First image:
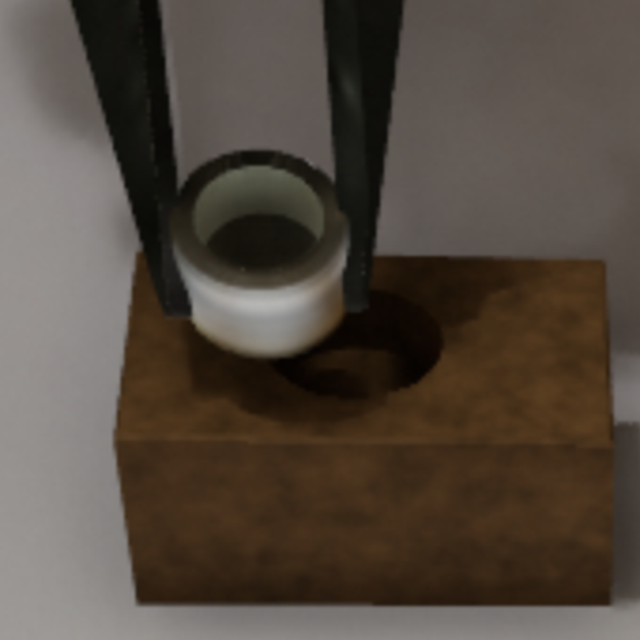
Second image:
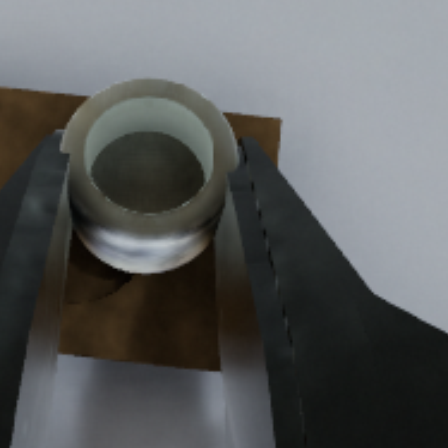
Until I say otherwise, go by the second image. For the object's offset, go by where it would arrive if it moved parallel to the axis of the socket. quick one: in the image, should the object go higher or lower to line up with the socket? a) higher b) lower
b
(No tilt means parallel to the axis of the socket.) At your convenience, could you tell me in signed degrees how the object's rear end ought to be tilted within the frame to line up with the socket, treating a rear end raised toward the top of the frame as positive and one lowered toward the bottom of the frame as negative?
-17°
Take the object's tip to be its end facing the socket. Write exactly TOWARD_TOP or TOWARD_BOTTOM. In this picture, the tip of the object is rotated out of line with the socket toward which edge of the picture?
TOWARD_BOTTOM
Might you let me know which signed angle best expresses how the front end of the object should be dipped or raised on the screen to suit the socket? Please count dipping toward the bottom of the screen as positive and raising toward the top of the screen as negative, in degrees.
-17°
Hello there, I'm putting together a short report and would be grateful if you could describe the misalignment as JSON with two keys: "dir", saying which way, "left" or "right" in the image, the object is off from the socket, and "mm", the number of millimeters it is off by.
{"dir": "right", "mm": 7}
